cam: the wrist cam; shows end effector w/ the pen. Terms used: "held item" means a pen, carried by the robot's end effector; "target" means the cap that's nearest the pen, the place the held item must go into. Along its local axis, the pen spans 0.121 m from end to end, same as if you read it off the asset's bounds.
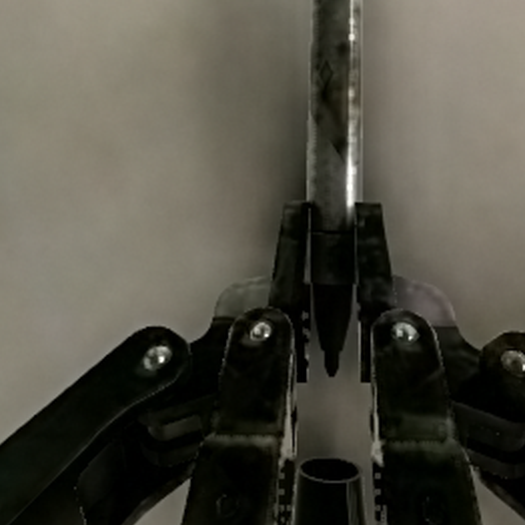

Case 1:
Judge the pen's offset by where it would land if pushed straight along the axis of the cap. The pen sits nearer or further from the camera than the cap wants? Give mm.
Further, 4.5 mm.

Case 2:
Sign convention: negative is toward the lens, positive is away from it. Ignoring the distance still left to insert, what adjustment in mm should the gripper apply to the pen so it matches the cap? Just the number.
-4.5

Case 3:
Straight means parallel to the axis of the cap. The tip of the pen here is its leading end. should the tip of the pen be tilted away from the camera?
no

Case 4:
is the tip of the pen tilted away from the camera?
yes
